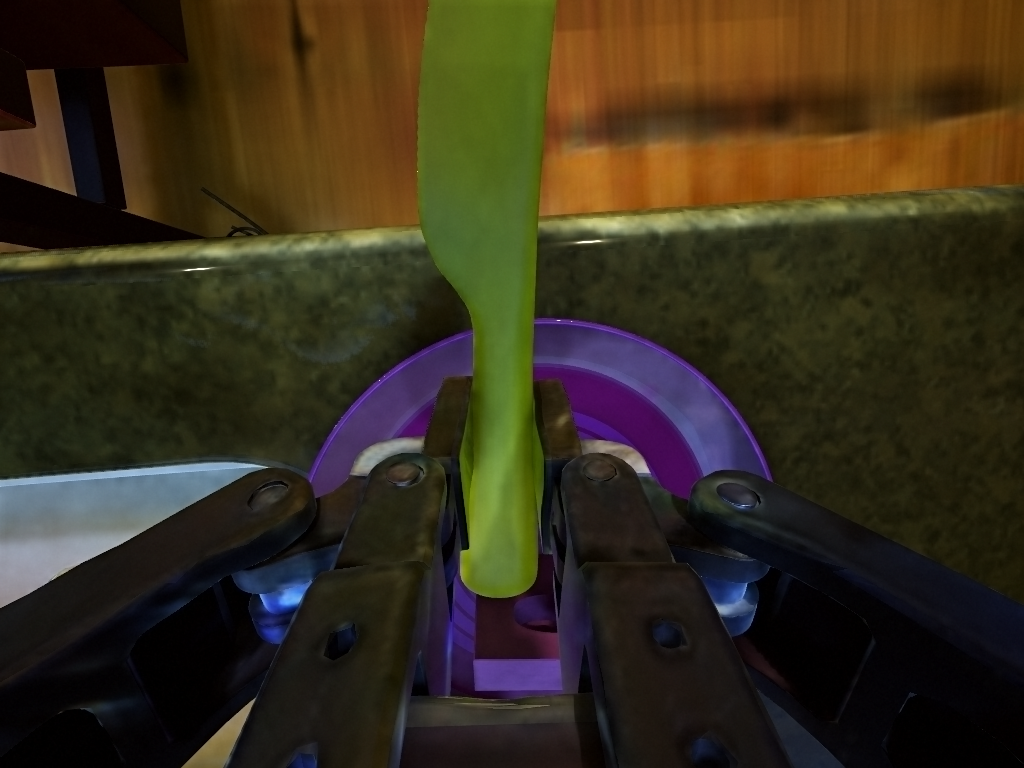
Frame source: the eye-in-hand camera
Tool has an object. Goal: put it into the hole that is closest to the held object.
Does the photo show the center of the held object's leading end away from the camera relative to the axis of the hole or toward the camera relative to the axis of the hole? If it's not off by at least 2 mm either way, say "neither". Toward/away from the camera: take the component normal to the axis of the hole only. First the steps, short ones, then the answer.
Leading end at (498, 593), hole at (553, 612)
Gap along the axis ≈ 4.3 mm
Pushed straight in, it lands at (498, 599)
Its miss has a component of 3.3 px away from the camera
Scale that way ≈ 3.25 px/mm
Offset = 3.3 / 3.25 = 1.0 mm
=> neither

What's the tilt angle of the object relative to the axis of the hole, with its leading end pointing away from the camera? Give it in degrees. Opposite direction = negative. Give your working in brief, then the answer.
If it were straight, the object would be seen about 24° from end-on
It's seen about 35° from end-on
Its tail end leans 35 - 24 = 11° away from the camera, so its leading end points toward the camera
=> -11

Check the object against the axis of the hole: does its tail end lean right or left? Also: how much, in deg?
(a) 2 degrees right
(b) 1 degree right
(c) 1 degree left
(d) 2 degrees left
d

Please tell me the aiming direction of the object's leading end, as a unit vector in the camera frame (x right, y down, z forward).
[-0.03, 0.88, 0.48]
